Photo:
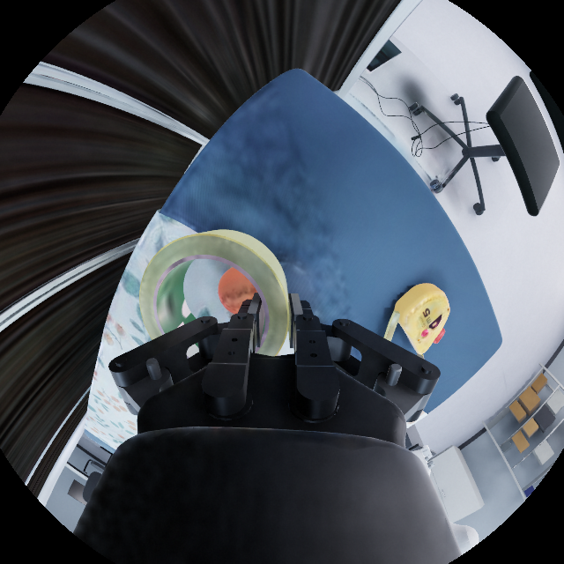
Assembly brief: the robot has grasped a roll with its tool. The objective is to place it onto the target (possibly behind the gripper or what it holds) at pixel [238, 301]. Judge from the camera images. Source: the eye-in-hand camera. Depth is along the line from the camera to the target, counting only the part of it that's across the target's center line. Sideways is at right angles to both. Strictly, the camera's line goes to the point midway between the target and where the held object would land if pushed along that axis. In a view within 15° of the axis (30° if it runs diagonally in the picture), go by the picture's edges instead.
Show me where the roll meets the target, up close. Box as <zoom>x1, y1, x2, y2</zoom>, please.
<zoom>140, 190, 320, 370</zoom>
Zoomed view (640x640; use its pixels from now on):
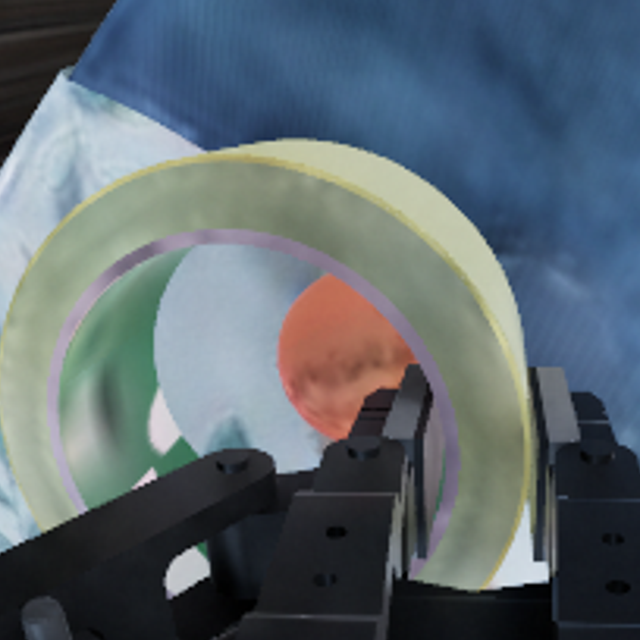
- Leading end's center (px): (300, 366)
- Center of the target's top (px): (350, 396)
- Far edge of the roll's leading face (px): (227, 534)
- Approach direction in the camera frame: [0.01, -0.38, 0.92]
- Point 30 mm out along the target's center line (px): (325, 461)
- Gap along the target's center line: 8 mm
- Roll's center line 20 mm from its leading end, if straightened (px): (278, 407)
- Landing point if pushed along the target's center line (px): (307, 352)
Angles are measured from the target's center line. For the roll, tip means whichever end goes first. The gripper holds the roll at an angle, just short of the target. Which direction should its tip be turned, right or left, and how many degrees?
Left, 3 degrees
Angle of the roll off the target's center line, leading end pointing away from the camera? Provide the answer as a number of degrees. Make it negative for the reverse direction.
6
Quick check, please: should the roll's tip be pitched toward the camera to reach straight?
Yes
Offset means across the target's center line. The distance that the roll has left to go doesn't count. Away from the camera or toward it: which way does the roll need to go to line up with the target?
away
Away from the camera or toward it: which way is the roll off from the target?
toward
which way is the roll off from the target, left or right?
left
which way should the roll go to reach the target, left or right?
right
